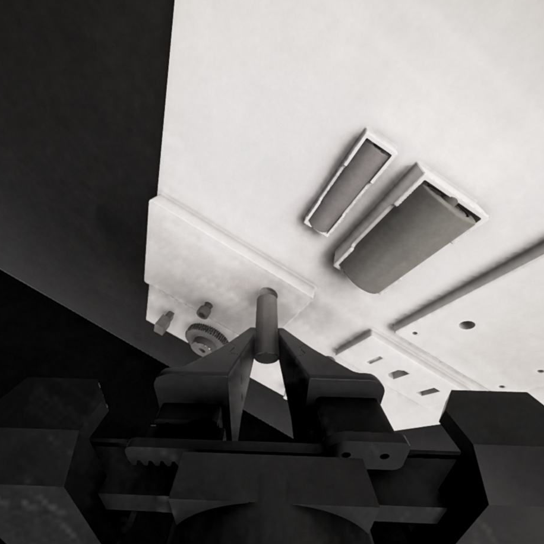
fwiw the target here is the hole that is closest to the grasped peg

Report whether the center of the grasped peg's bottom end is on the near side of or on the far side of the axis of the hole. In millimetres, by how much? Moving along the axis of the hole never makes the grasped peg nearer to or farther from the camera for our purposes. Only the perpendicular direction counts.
11.6 mm to the near side
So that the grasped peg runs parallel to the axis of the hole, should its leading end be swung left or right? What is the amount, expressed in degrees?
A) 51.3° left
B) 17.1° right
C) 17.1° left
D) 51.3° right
B
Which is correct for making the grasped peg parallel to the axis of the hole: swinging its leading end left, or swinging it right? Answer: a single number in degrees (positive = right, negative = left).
17.1
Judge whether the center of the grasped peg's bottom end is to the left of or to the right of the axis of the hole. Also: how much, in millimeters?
0.8 mm right
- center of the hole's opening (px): (268, 294)
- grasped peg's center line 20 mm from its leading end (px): (266, 321)
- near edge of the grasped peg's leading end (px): (269, 293)
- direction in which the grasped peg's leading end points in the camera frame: [0.03, -0.72, 0.69]
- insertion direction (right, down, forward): [0.32, -0.64, 0.70]
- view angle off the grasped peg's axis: 49.1°
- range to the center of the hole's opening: 19.6 cm
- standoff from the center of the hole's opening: 17.3 mm
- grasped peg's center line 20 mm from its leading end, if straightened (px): (258, 318)
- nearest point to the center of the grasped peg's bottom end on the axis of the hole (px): (262, 308)
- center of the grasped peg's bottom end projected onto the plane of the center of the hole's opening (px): (272, 286)
